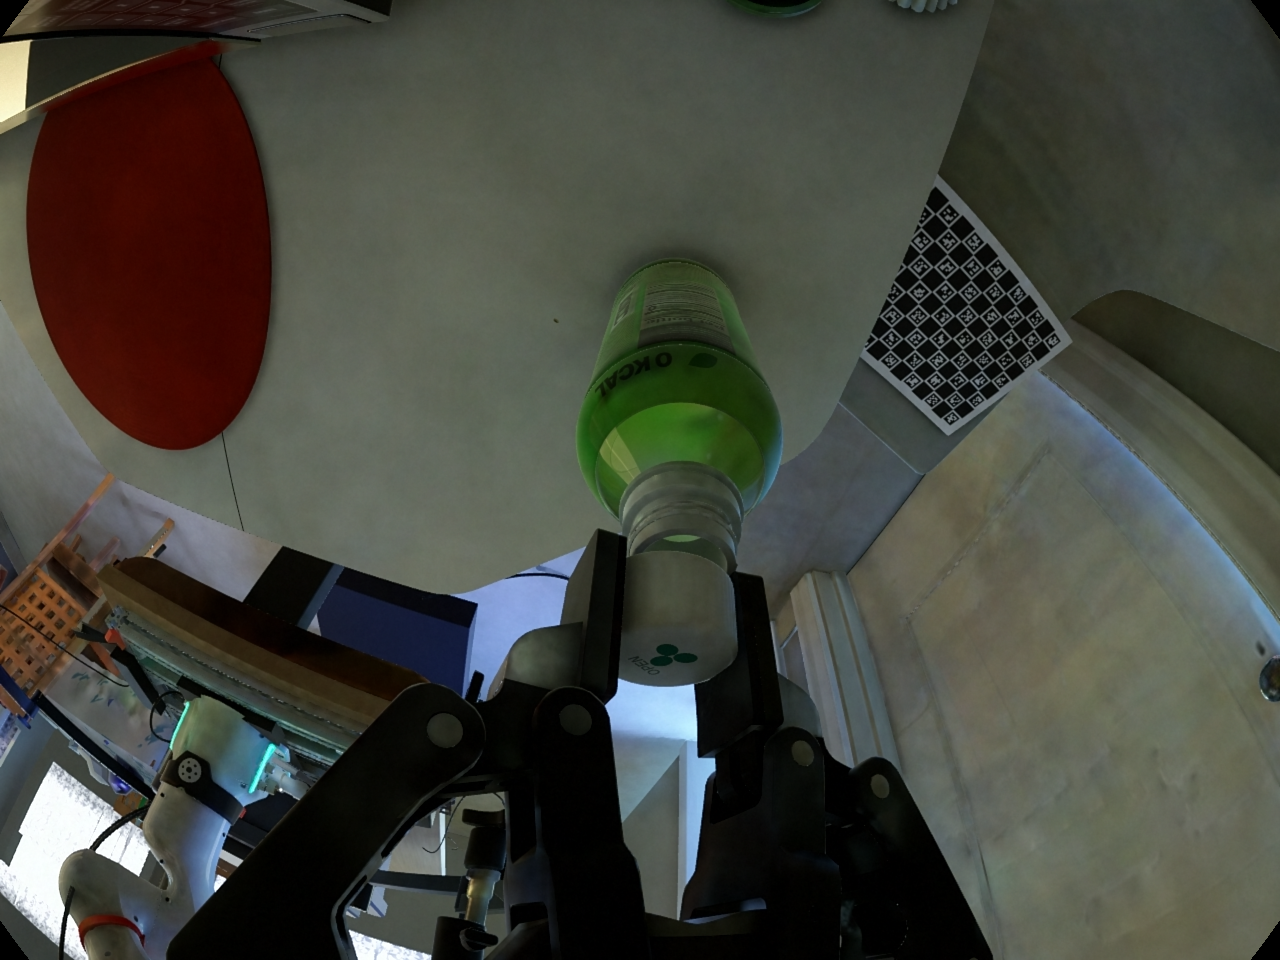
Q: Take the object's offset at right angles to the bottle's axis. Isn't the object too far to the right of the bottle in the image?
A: No
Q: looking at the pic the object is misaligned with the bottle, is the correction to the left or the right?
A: to the right
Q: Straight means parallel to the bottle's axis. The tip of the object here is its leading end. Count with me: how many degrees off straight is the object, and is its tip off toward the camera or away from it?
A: 10 degrees, toward the camera.
